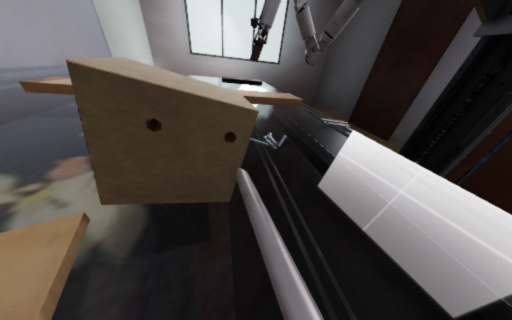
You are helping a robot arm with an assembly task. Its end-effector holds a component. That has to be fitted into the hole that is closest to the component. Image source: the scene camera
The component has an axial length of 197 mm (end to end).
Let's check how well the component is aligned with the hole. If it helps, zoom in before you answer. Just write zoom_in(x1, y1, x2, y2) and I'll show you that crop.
zoom_in(190, 100, 330, 240)
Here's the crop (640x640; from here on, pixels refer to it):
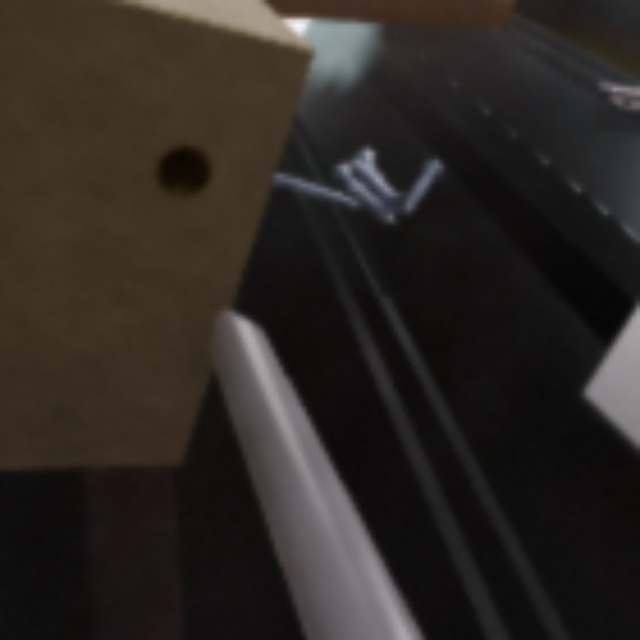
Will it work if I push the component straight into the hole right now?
Not yet. Swing the component's rear end 13.1° to the far side, pivoting on its leading end. Shift the component 1.7 mm right and 4.1 mm to the near side. Then push it straight in.
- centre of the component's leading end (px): [225, 318]
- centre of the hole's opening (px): [184, 172]
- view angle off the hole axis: 27.3°
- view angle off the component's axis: 26.5°
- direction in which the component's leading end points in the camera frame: [-0.27, -0.35, 0.89]
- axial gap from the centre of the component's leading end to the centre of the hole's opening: 23.4 mm
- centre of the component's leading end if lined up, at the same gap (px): [230, 280]
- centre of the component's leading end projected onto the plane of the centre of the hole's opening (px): [182, 205]
